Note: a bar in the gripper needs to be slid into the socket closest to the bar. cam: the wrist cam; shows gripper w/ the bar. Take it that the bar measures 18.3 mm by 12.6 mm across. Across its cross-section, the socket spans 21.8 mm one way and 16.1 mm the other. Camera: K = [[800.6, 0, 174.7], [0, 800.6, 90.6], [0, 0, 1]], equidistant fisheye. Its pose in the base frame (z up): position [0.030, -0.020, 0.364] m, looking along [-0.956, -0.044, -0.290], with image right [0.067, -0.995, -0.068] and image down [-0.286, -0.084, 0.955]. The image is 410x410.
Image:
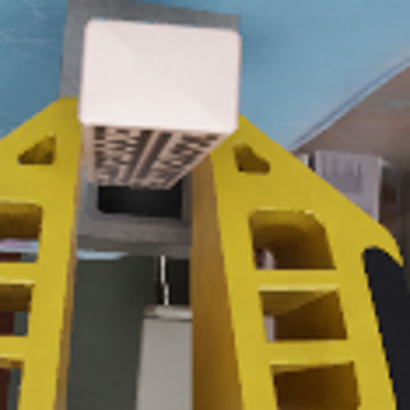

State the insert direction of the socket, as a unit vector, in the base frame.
[-1.00, 0.05, 0.00]
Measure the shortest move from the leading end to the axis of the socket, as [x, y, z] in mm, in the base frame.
[-0.2, -4.7, 3.7]
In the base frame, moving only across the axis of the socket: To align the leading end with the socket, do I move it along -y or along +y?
-y
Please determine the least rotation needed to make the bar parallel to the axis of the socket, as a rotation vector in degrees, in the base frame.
[0, 5, -1]
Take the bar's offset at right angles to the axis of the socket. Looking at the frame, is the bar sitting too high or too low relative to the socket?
Too high
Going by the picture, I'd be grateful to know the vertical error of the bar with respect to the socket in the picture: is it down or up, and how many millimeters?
Up, 4 mm
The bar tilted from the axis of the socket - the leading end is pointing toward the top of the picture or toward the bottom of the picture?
up
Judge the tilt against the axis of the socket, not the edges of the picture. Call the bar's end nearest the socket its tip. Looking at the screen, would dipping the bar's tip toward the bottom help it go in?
Yes
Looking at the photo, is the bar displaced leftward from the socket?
Yes
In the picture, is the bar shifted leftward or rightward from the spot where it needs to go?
It's shifted leftward.
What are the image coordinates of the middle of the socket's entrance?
(148, 180)
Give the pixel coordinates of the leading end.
(130, 157)
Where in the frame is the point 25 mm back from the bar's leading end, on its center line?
(135, 141)
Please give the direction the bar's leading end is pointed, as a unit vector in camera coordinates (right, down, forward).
[-0.10, 0.20, 0.98]
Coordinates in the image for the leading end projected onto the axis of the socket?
(150, 176)
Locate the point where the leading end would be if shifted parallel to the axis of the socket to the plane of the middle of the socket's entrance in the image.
(128, 161)
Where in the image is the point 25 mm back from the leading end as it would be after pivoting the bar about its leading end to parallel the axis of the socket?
(138, 129)
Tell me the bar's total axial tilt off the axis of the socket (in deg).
5
